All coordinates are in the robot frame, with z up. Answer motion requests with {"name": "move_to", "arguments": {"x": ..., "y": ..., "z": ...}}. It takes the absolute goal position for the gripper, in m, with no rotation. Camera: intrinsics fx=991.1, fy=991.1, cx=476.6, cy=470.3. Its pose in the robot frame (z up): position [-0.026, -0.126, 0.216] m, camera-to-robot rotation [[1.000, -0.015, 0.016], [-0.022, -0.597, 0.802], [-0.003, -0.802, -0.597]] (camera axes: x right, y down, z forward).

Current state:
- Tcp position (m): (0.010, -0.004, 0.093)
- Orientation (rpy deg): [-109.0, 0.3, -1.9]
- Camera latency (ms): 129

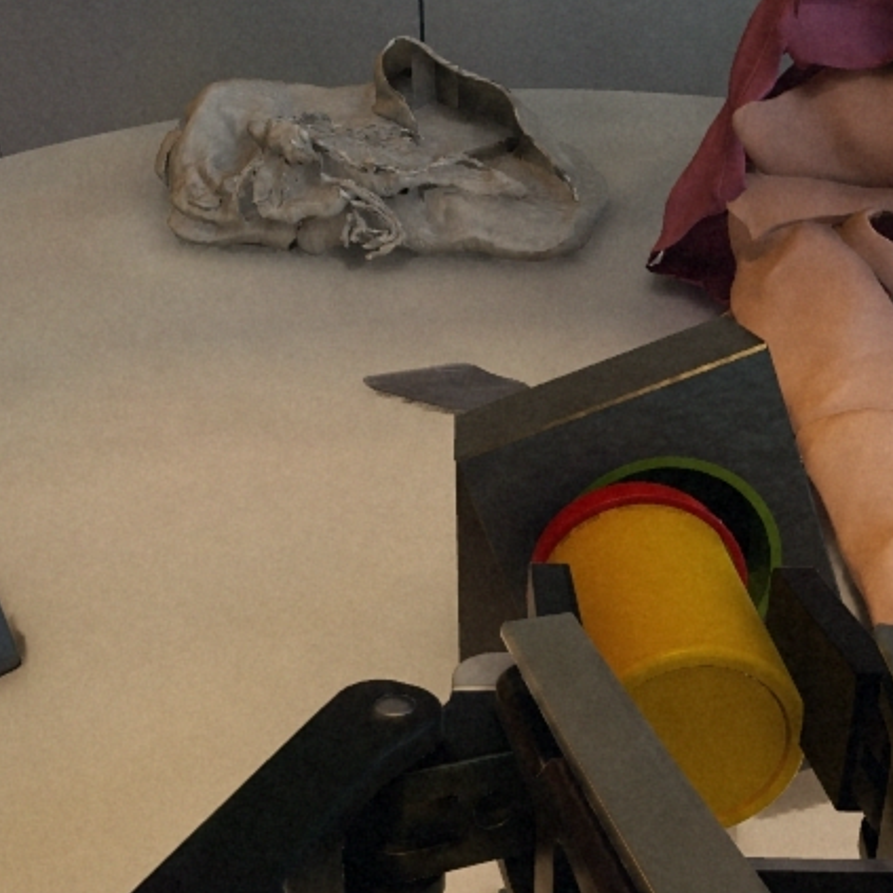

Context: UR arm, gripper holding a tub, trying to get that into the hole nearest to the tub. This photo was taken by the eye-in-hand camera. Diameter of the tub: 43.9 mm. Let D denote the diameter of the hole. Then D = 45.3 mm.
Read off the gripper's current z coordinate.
0.093
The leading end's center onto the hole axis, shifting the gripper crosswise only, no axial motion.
{"name": "move_to", "arguments": {"x": 0.017, "y": -0.004, "z": 0.093}}
